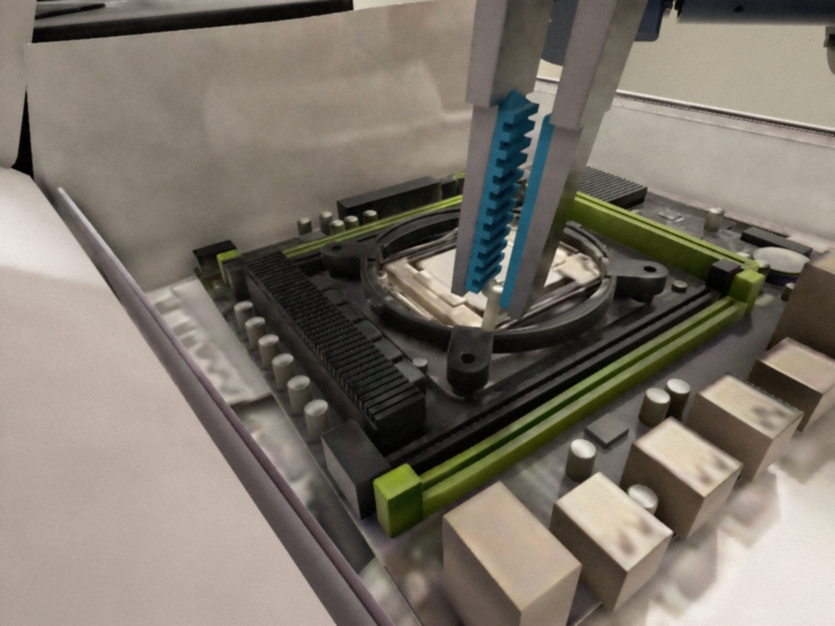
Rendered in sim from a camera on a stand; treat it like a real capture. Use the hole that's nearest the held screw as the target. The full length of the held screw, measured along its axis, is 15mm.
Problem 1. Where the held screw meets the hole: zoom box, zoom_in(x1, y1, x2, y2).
zoom_in(410, 250, 540, 380)
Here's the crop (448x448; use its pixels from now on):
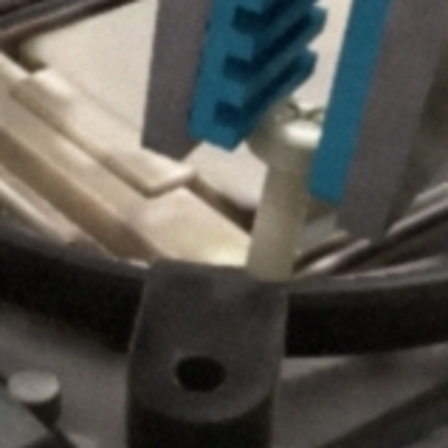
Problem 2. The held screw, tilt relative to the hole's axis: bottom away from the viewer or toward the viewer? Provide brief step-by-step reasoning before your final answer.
If it were straight, the held screw would be seen about 53° from end-on
It's seen about 56° from end-on
Its top leans 56 - 53 = 3° away from the viewer, so its bottom points toward the viewer
Final answer: Toward
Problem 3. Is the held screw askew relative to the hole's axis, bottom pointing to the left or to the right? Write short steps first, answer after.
Bottom at (266, 272)
10 mm back along its center line: (291, 171)
If it were straight, that would be at (272, 172)
The difference has a component of 18.5 px to the right
At about 12.62 px/mm, that's 18.5 / 12.62 = 1.5 mm
Its top leans asin(1.5 / 10) = 9° that way, so its bottom points to the left
Final answer: Left
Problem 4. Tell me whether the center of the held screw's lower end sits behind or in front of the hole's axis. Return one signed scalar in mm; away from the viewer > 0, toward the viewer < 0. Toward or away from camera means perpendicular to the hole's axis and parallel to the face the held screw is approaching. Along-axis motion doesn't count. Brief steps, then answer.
Bottom at (266, 272), hole at (200, 372)
Gap along the axis ≈ 1.9 mm
Pushed straight in, it lands at (265, 290)
Its miss has a component of 85.1 px away from the viewer
Scale that way ≈ 7.71 px/mm
Offset = 85.1 / 7.71 = 11.0 mm
Final answer: 11.0
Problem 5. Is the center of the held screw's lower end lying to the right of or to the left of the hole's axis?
Right
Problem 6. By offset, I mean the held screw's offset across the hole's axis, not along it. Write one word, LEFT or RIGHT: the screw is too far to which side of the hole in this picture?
RIGHT
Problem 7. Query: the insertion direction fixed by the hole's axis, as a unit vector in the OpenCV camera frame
[0.03, 0.82, 0.58]
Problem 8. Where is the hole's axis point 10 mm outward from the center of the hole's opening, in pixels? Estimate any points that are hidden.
(203, 271)
